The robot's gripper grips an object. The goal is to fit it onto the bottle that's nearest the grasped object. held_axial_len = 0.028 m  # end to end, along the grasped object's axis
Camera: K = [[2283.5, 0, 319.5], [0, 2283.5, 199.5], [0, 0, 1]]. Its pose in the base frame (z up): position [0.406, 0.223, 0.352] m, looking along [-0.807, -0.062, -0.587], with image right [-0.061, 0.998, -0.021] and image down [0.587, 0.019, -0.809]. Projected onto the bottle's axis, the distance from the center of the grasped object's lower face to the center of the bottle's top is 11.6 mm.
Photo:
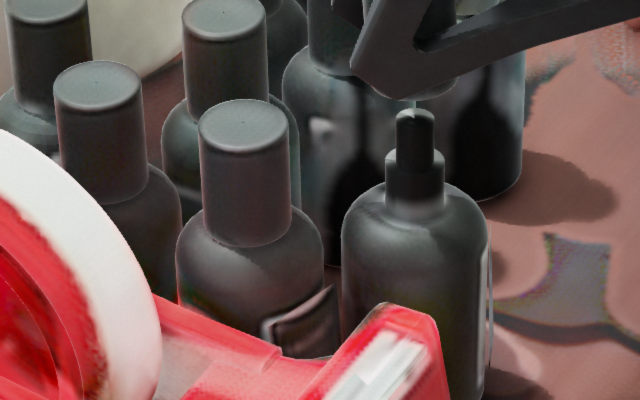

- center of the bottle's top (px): (415, 118)
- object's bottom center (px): (414, 77)
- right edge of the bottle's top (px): (434, 118)
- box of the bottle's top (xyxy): [395, 107, 434, 129]
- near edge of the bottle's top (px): (414, 129)
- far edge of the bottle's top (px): (415, 107)
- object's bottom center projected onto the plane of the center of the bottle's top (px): (413, 119)
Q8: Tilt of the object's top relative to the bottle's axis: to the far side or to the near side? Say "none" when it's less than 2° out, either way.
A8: none
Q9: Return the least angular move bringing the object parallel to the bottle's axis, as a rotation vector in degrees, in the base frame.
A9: [-3, 0, 0]
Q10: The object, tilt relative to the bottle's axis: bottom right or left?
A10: right
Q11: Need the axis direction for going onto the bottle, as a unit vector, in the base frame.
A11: [0.00, 0.00, -1.00]
